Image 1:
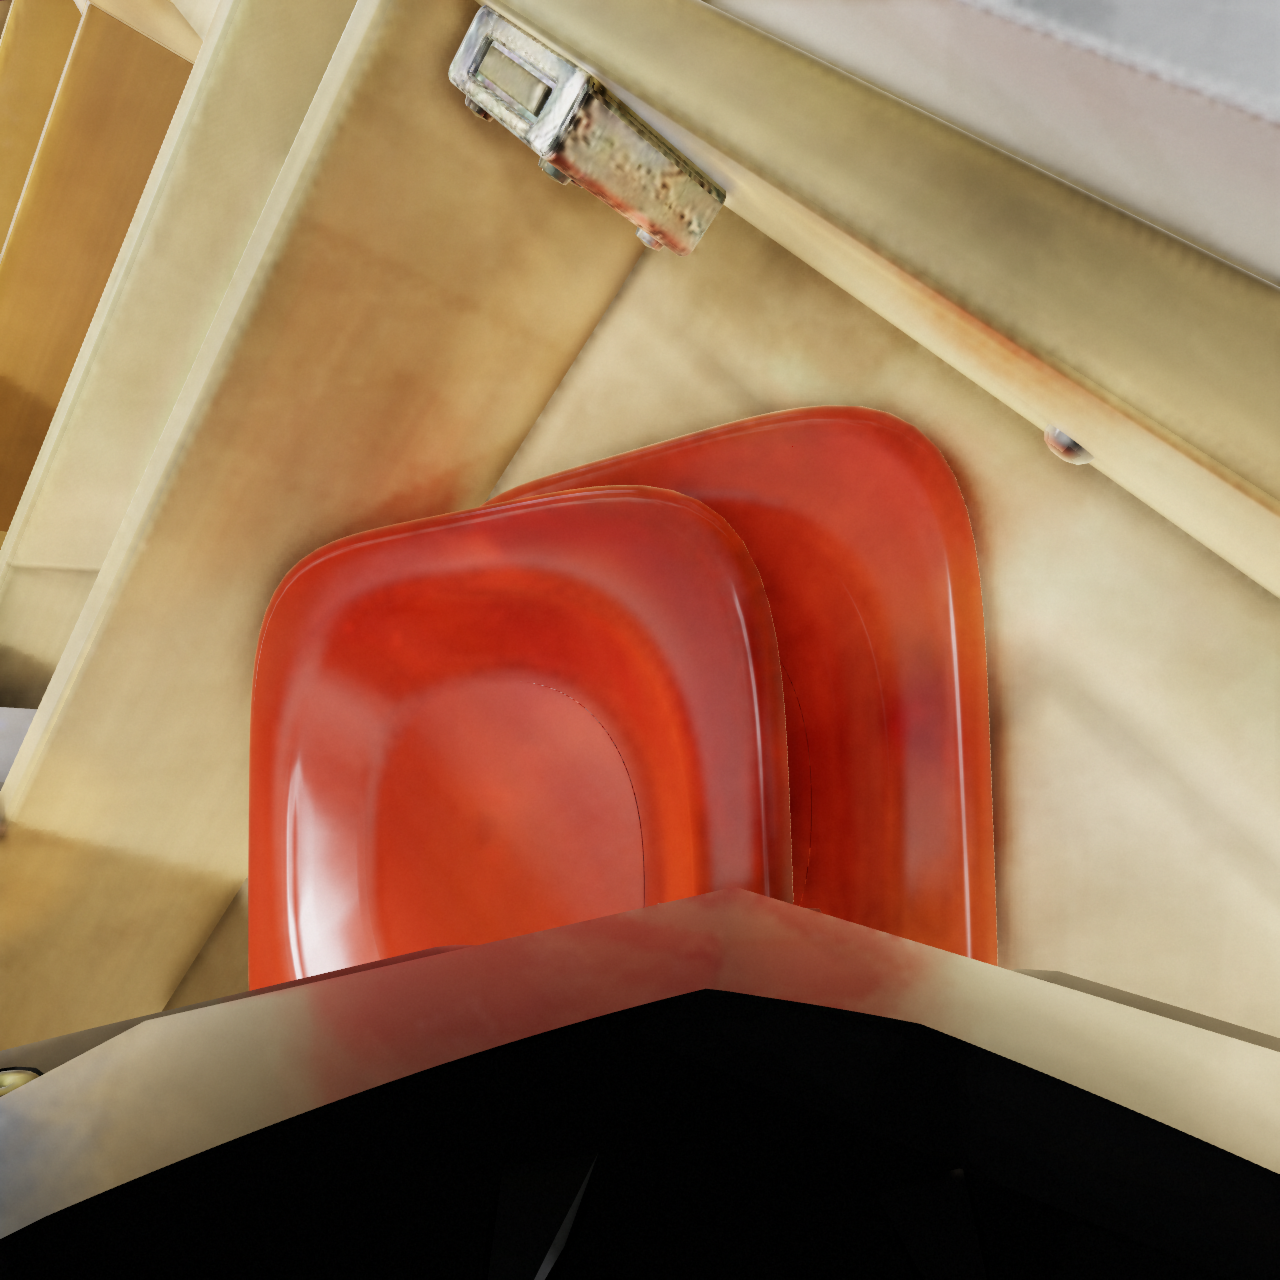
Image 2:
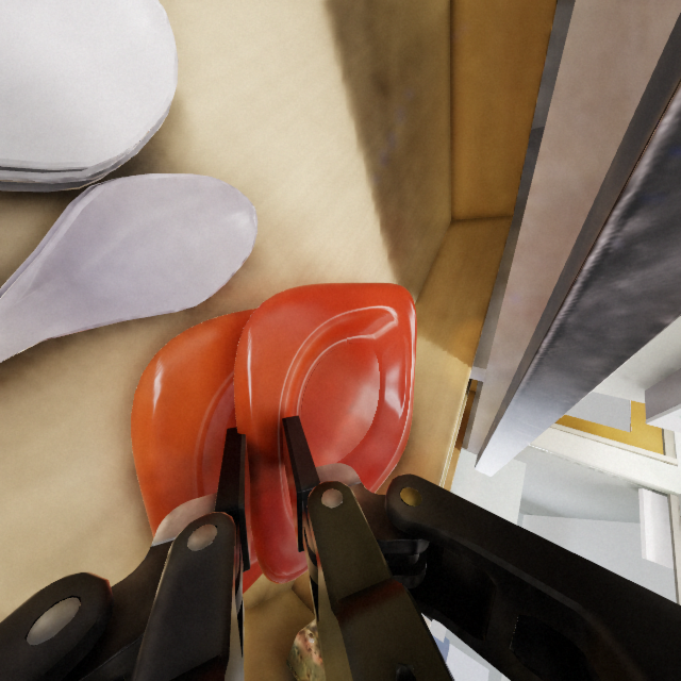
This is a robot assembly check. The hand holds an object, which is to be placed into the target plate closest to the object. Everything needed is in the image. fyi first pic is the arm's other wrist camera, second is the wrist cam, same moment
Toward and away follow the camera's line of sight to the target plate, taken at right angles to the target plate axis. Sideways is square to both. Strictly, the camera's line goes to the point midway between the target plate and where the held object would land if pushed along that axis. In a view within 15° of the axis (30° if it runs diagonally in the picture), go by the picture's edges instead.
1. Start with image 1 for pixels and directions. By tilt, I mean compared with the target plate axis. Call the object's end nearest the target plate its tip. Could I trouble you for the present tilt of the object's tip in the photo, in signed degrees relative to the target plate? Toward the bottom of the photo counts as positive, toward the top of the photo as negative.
-5.6°
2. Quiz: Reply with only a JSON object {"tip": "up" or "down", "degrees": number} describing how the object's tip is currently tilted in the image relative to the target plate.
{"tip": "up", "degrees": 5.6}
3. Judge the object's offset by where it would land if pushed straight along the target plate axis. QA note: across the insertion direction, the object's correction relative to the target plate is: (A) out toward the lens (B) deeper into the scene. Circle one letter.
A
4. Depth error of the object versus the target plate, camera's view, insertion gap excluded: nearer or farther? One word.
farther
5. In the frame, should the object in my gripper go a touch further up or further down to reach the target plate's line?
up
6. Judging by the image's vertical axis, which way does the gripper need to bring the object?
Up
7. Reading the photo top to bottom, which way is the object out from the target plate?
Toward the bottom
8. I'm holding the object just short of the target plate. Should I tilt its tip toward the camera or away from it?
Toward the camera.
